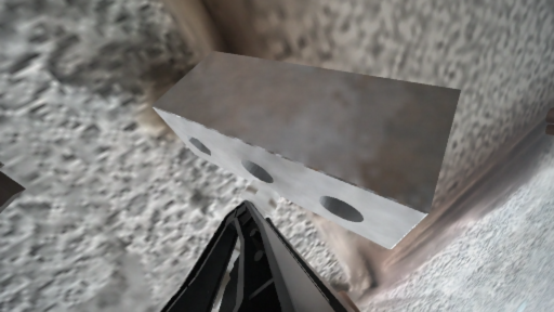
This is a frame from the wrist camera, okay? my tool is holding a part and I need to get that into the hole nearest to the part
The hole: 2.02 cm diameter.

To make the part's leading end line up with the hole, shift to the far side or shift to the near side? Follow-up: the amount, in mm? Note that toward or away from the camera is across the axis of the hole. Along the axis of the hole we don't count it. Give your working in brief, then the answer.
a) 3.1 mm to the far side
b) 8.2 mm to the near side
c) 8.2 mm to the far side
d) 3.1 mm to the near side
Leading end at (266, 188), hole at (257, 171)
Gap along the axis ≈ 5.6 mm
Pushed straight in, it lands at (272, 179)
Its miss has a component of 1.8 px to the near side
Scale that way ≈ 0.58 px/mm
Offset = 1.8 / 0.58 = 3.1 mm
So: a

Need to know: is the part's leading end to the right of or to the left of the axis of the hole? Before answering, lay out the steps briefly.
Leading end at (266, 188), hole at (257, 171)
Gap along the axis ≈ 5.6 mm
Pushed straight in, it lands at (272, 179)
Its miss has a component of 17.3 px right
Scale that way ≈ 1.91 px/mm
Offset = 17.3 / 1.91 = 9.1 mm
So: right
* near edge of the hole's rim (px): (259, 166)
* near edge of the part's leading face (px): (269, 185)
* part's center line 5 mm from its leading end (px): (261, 197)
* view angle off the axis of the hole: 73 degrees
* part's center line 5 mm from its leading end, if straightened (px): (261, 197)
